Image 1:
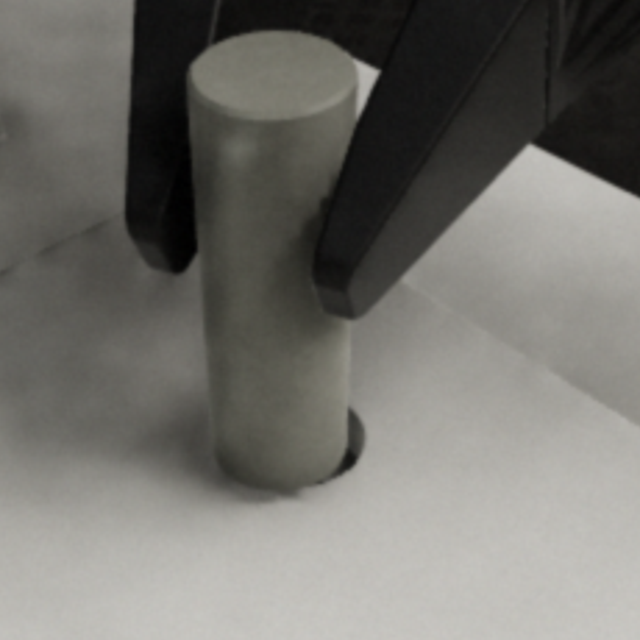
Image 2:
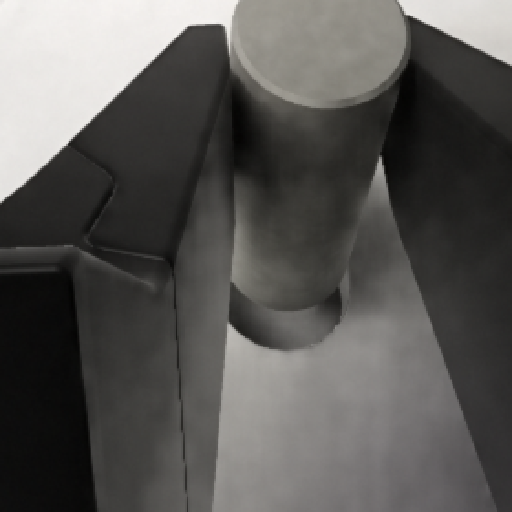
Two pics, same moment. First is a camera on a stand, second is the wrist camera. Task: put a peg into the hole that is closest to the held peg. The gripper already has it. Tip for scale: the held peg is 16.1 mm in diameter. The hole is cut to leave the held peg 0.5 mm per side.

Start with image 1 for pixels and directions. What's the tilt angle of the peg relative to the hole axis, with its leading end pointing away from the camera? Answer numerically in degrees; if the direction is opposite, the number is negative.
1

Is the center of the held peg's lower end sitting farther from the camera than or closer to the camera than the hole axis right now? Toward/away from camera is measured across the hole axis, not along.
Closer

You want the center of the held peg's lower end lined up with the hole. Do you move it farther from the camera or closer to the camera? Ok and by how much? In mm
2.9 mm farther

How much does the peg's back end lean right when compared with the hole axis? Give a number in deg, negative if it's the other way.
1
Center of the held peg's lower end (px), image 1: (278, 445)
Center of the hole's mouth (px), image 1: (293, 436)
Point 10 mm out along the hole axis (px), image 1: (290, 374)
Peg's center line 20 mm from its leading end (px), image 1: (276, 315)
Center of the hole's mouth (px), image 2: (282, 279)
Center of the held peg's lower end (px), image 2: (284, 249)
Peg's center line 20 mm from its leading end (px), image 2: (296, 177)
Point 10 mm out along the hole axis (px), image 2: (289, 248)
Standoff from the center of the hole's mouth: 1.4 mm
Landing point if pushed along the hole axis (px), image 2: (283, 253)
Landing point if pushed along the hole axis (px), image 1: (279, 453)
